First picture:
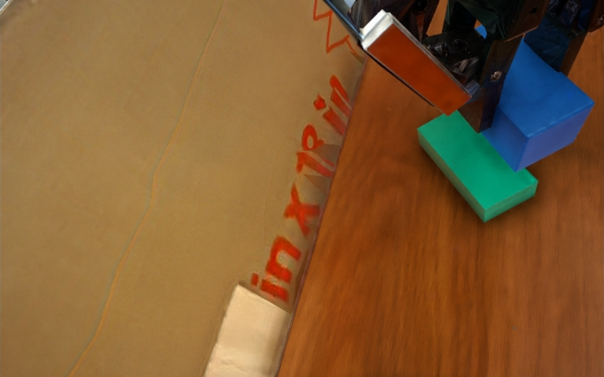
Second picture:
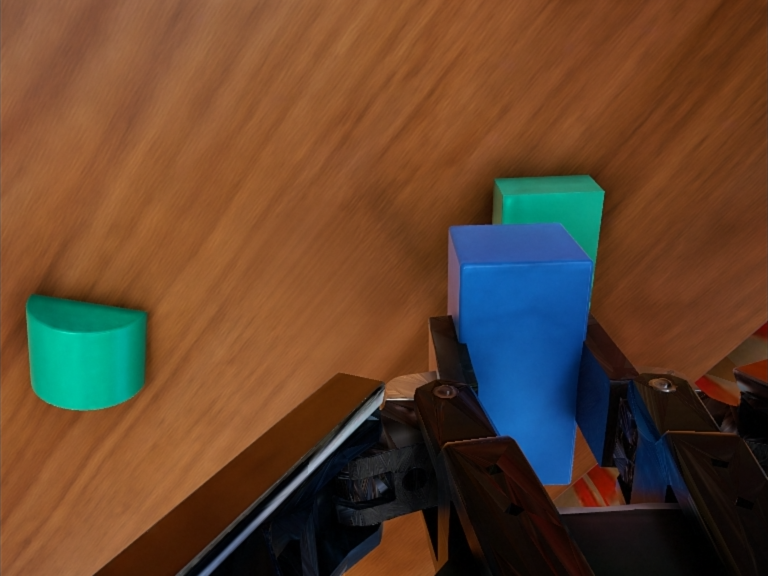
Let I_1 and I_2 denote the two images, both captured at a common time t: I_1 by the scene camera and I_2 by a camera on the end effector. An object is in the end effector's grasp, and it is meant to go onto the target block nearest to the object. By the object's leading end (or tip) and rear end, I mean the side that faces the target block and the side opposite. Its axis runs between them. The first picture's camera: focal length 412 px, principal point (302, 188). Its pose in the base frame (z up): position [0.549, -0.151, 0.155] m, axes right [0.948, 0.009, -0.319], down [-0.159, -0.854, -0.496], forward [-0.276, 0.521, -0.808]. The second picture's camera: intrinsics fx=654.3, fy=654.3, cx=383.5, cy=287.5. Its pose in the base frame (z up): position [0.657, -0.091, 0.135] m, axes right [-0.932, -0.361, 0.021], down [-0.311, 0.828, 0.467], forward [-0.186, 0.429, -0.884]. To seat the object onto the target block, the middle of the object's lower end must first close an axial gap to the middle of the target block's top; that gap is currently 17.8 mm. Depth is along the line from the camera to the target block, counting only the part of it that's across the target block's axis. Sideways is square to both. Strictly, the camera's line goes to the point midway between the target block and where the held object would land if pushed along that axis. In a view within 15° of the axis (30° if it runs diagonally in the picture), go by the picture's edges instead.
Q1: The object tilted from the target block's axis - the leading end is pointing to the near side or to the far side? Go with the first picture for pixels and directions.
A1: far side
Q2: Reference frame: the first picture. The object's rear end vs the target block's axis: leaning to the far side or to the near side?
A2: near side
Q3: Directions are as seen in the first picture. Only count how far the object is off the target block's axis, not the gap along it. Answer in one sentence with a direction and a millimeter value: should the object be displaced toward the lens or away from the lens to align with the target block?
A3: It should be displaced 11 mm toward the lens.
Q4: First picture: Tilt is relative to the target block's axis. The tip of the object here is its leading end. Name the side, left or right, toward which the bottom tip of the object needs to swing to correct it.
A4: right
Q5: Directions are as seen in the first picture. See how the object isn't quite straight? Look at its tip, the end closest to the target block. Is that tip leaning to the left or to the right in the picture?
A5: Left
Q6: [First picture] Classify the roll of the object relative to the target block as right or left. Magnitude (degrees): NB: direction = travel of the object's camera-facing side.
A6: 1° left
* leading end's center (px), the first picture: (502, 112)
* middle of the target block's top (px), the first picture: (472, 152)
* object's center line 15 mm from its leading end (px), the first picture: (507, 92)
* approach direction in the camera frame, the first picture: [0.32, 0.50, 0.81]
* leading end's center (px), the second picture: (499, 328)
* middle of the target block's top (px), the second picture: (545, 290)
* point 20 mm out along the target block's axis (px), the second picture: (563, 325)
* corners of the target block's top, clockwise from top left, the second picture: (502, 194), (605, 190), (582, 372), (493, 376)
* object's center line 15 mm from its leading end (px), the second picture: (510, 354)
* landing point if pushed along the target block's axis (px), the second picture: (489, 296)
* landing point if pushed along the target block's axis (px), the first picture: (499, 134)
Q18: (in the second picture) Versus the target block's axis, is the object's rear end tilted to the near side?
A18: yes
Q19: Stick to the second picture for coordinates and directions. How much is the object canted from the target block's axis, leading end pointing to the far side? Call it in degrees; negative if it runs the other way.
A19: 6
